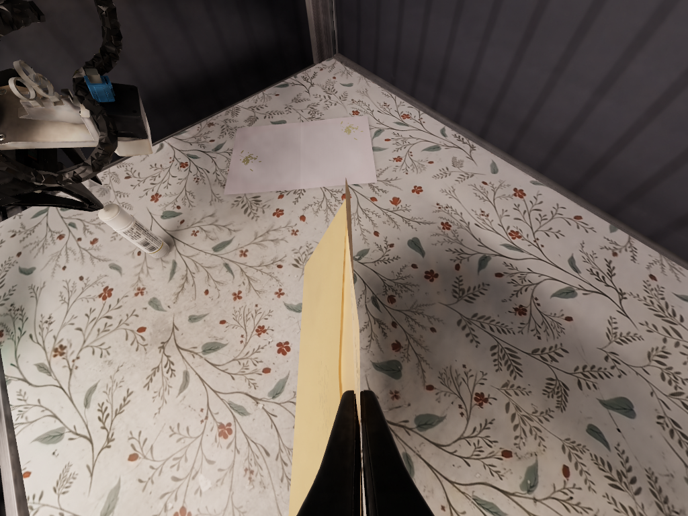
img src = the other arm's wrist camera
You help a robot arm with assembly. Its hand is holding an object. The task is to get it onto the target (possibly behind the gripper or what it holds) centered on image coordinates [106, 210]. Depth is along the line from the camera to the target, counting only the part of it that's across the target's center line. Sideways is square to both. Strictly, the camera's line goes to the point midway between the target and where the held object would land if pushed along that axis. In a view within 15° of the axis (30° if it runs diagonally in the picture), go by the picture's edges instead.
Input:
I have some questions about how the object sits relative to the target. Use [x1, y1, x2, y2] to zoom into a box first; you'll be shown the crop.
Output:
[60, 150, 160, 250]
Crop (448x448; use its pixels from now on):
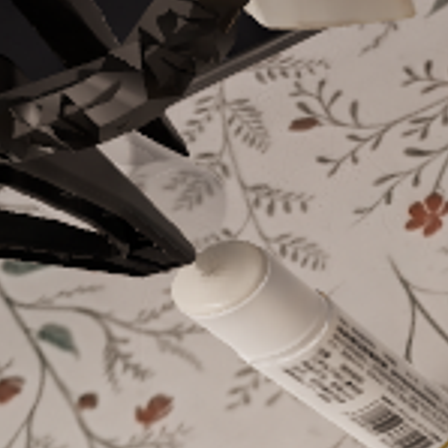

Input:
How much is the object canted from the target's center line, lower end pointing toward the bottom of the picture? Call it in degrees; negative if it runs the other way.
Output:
-10.7

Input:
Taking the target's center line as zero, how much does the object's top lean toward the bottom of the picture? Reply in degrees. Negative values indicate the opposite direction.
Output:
10.7

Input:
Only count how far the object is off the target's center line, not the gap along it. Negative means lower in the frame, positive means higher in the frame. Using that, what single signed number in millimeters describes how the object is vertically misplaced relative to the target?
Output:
+5 mm

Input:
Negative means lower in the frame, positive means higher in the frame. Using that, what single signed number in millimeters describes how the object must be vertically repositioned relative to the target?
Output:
-5 mm

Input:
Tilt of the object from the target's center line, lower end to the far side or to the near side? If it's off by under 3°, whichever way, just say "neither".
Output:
far side

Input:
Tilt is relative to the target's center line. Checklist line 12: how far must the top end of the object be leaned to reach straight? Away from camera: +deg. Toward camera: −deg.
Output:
9.5°

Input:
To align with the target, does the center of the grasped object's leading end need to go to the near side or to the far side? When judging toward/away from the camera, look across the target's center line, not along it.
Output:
near side

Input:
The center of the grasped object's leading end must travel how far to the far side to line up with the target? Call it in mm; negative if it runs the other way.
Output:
-7
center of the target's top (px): x=210, y=269
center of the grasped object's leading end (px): x=177, y=214
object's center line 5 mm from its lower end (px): x=158, y=205
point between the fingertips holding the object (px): x=159, y=204
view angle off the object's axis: 49.2°
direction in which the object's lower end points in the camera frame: [0.03, 0.24, 0.97]
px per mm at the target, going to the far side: 2.8
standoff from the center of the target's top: 11 mm
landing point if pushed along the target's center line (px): x=214, y=243
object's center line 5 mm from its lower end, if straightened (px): x=159, y=200
